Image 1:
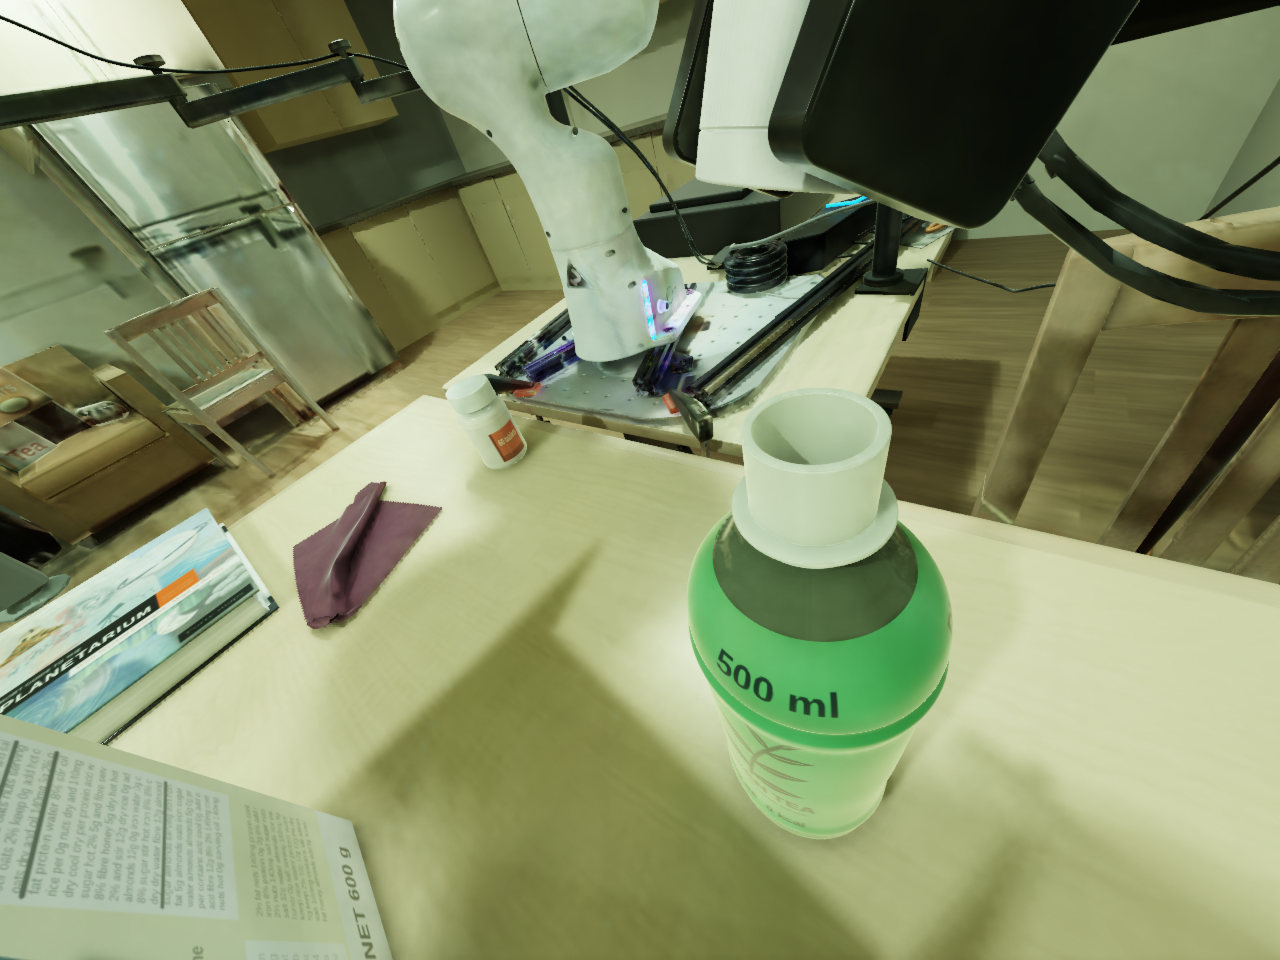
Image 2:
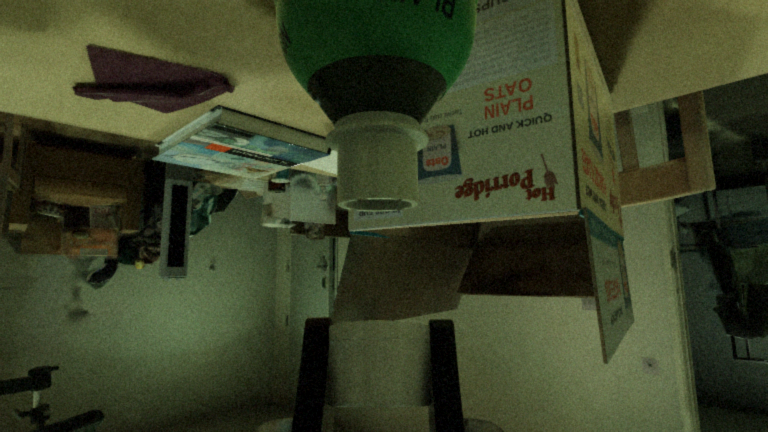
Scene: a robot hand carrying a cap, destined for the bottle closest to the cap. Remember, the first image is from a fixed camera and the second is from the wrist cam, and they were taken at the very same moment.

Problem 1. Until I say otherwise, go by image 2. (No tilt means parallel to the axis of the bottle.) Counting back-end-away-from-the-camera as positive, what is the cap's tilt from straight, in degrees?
-16 degrees
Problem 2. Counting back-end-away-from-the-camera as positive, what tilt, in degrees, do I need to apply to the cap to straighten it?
16 degrees
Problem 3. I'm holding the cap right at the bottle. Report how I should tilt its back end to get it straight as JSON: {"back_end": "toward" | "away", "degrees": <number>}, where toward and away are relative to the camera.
{"back_end": "away", "degrees": 16}
